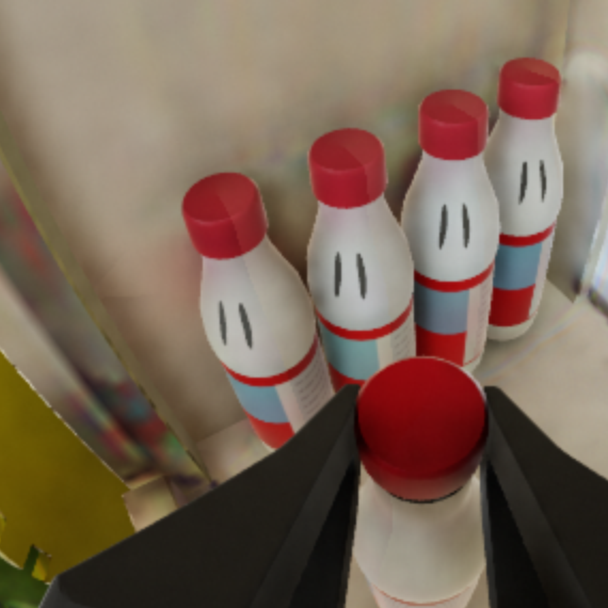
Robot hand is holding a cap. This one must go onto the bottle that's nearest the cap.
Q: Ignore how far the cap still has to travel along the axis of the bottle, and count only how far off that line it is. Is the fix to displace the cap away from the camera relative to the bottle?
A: No
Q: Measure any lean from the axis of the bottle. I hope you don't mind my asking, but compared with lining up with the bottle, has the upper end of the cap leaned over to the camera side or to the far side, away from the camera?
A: Camera side
